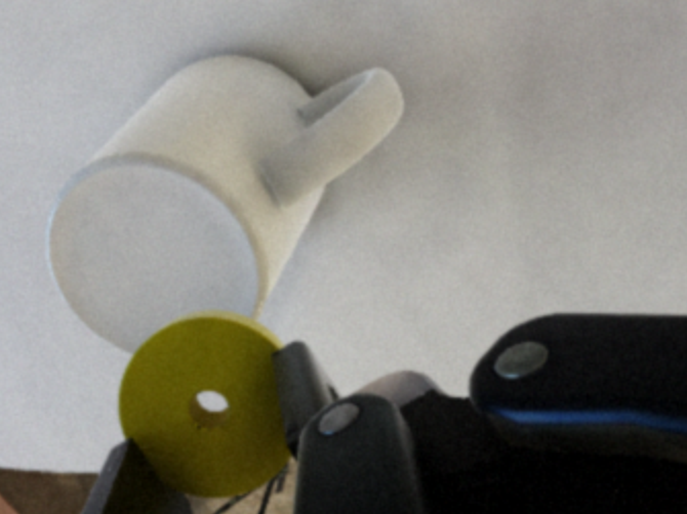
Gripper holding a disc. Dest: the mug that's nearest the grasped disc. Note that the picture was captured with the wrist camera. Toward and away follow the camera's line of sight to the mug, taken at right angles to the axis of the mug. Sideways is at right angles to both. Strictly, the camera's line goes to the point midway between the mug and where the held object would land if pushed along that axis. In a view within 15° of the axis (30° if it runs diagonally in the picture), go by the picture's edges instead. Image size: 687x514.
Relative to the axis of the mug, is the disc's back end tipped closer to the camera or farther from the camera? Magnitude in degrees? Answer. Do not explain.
closer, 24.7 degrees
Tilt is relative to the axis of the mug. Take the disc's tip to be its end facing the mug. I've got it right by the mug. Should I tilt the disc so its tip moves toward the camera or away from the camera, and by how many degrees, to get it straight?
Tip toward the camera, 24.7°
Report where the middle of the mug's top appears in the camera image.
(152, 269)
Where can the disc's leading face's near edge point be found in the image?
(258, 321)
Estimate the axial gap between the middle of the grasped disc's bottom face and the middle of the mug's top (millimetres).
37.9 mm
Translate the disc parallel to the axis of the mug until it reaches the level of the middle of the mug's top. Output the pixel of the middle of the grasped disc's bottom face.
(247, 303)
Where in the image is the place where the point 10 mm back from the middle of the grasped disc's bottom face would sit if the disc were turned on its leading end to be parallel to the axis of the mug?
(202, 426)
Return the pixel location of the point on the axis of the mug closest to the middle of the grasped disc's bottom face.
(93, 349)
